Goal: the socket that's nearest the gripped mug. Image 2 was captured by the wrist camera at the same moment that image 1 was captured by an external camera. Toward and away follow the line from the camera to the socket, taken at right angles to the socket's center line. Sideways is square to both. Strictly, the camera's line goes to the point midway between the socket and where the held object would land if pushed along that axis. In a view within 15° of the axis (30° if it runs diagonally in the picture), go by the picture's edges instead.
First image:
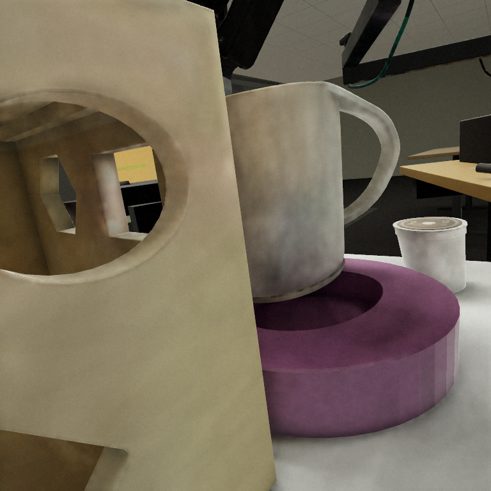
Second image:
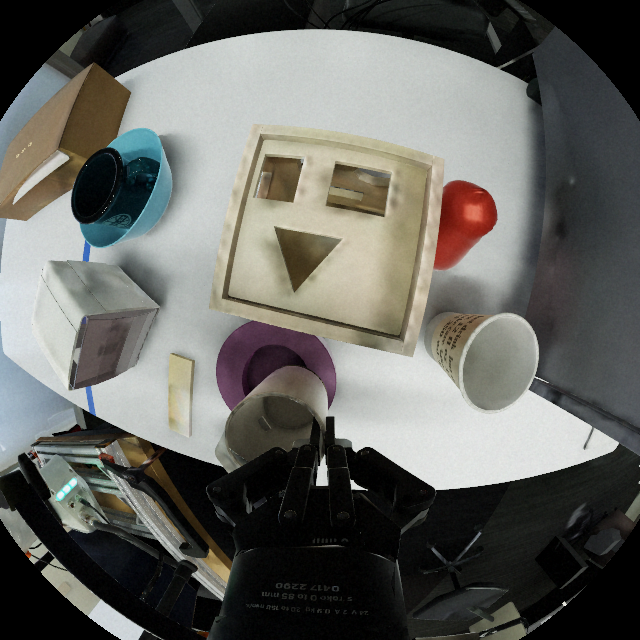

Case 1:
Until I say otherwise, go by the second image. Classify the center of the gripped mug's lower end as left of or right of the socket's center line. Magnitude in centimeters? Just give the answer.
2.93 cm right
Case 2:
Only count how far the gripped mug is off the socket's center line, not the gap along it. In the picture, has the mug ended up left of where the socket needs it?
No
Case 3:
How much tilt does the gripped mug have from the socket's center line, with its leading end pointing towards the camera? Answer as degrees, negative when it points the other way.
-5.0
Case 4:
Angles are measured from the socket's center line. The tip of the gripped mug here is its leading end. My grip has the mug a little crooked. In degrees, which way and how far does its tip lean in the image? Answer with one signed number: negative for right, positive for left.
-2.6°
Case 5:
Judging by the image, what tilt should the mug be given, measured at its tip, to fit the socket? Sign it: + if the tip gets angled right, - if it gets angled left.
-2.6°
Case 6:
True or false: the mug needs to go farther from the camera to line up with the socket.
False
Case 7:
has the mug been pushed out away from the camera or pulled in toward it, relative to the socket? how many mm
pushed out away from the camera, 6.8 mm
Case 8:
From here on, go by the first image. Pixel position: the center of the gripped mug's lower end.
[282, 271]
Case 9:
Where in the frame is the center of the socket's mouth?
[307, 294]
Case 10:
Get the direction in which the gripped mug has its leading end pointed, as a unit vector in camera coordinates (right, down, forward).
[0.16, 0.94, 0.31]
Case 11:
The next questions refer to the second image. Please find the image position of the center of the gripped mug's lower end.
[292, 399]
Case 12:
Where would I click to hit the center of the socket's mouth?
[272, 381]
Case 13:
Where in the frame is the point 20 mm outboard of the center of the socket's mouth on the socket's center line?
[268, 387]
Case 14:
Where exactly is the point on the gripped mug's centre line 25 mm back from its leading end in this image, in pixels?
[288, 407]
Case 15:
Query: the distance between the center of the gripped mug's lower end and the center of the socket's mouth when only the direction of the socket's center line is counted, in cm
0.56
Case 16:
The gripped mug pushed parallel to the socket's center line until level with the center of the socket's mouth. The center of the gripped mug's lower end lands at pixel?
[292, 397]
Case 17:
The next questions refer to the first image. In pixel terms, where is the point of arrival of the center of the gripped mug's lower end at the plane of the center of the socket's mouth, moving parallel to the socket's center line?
[282, 280]
